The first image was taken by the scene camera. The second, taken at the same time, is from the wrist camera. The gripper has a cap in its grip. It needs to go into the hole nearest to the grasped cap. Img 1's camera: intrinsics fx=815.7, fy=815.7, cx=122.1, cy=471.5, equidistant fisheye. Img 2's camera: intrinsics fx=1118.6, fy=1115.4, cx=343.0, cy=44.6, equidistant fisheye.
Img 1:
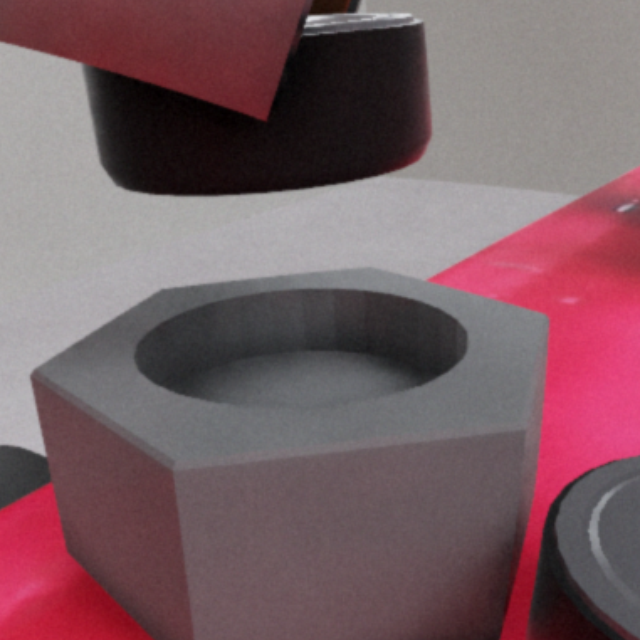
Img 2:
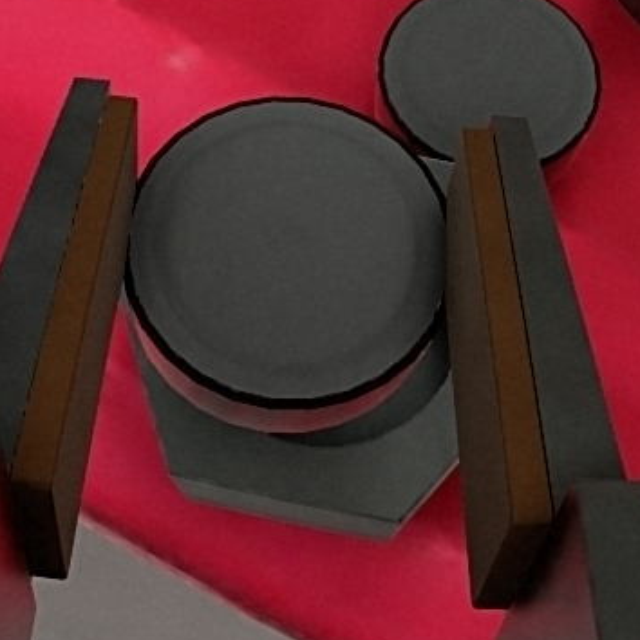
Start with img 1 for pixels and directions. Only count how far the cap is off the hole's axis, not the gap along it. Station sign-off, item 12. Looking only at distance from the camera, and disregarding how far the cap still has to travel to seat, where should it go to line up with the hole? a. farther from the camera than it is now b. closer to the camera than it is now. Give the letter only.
b
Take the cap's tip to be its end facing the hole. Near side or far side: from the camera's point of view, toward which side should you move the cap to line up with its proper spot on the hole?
Near side
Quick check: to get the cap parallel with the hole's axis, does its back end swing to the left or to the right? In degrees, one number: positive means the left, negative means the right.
-1
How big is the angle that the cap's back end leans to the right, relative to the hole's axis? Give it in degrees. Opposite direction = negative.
-1
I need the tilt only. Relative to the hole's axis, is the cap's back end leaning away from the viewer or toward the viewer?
toward
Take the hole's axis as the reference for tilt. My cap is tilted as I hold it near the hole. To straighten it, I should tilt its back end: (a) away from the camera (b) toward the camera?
a
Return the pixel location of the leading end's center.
[267, 156]
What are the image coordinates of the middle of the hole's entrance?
[300, 336]
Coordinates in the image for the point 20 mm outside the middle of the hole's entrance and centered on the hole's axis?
[285, 147]
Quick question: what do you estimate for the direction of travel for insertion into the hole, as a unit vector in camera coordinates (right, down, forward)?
[0.14, 0.87, 0.47]
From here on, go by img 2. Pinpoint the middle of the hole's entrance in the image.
[325, 313]
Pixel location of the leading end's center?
[283, 286]
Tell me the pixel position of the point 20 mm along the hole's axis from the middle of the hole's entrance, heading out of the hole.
[327, 260]
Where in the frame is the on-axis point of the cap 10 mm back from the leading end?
[288, 256]
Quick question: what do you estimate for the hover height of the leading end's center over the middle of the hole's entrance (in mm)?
19
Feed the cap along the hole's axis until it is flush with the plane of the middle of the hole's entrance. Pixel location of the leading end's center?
[287, 333]
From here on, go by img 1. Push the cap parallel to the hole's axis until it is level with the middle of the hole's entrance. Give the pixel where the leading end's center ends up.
[282, 321]
